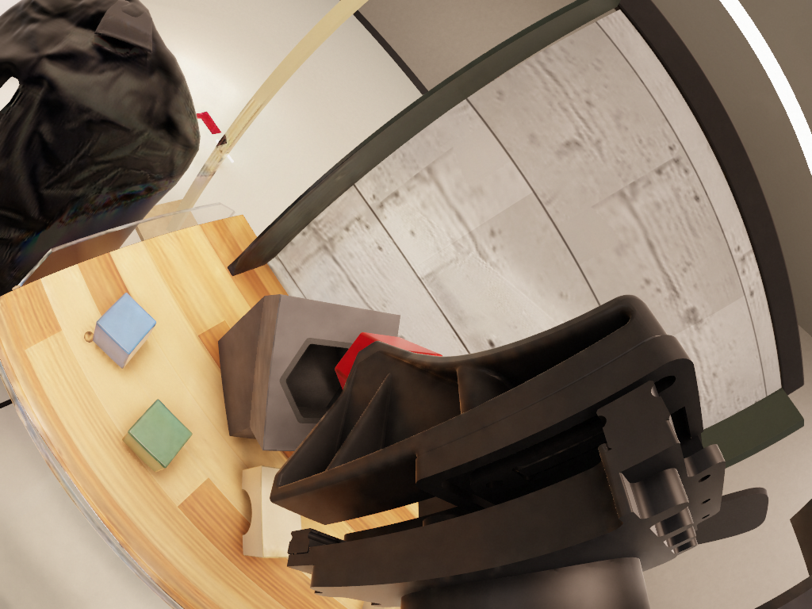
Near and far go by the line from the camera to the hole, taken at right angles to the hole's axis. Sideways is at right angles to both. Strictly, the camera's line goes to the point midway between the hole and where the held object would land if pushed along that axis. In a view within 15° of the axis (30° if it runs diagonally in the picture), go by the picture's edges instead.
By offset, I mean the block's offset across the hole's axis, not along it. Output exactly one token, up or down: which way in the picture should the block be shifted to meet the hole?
down
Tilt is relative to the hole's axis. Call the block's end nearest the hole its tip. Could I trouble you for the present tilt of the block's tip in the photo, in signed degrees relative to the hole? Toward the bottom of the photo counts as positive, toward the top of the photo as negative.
-8°
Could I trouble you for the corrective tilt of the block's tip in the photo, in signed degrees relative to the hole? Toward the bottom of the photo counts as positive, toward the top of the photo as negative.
+8°
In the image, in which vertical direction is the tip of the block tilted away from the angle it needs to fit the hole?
Up
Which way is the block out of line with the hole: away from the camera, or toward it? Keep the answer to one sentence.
It is out of line away from the camera.
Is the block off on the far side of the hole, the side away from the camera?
Yes
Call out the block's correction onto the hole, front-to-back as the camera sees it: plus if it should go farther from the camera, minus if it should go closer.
-10.6 mm
